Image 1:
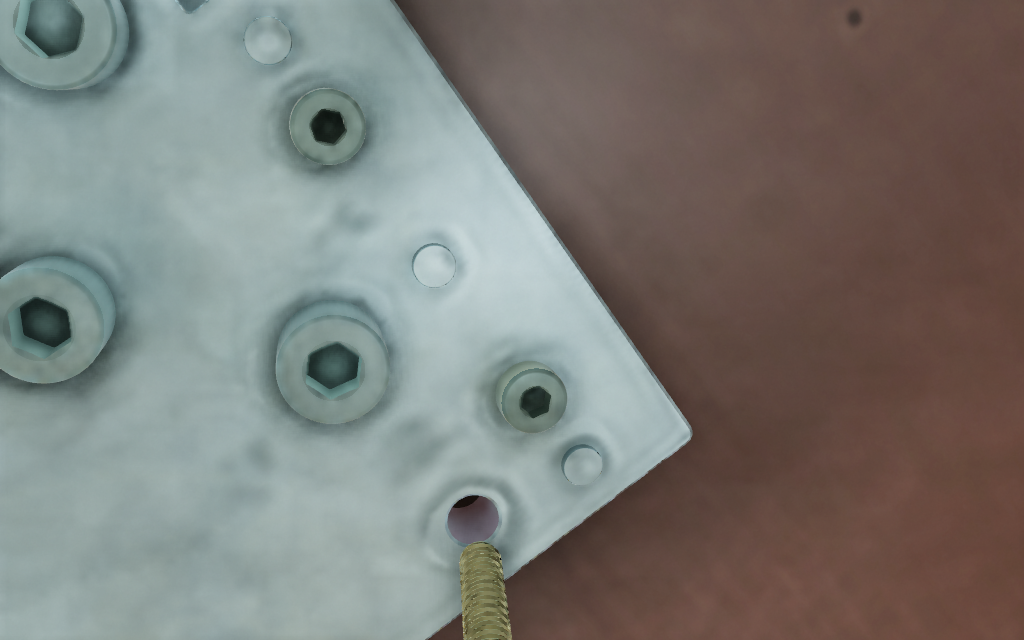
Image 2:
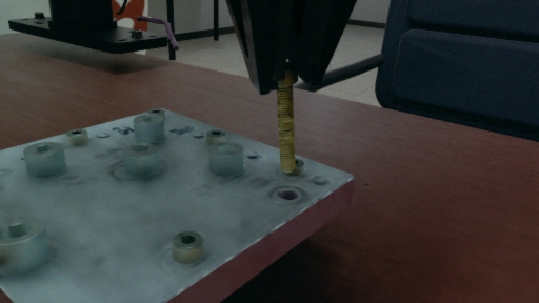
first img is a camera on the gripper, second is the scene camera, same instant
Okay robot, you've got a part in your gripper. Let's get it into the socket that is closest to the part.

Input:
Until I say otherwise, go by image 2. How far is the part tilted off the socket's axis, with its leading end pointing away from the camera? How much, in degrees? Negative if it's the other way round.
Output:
5

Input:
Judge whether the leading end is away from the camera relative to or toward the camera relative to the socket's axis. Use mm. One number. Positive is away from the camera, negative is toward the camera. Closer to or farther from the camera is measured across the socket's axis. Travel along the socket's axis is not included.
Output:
-0.6

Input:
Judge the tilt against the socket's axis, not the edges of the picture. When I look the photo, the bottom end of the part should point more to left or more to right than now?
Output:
left
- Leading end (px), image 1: (480, 555)
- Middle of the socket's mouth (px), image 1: (473, 520)
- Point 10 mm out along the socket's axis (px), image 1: (487, 555)
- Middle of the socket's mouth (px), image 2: (288, 194)
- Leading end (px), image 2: (288, 170)
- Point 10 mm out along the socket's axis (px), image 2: (290, 167)
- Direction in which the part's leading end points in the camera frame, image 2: [0.06, 0.88, 0.47]
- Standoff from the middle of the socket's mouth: 9.2 mm
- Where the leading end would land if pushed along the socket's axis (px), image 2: (286, 195)
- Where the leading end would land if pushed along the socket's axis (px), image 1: (467, 523)

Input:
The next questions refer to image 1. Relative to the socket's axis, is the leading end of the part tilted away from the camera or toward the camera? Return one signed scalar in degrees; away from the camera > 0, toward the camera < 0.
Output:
-1

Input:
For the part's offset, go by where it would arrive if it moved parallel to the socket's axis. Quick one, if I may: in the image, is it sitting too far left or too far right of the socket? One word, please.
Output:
left

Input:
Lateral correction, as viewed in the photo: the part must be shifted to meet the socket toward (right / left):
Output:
Right
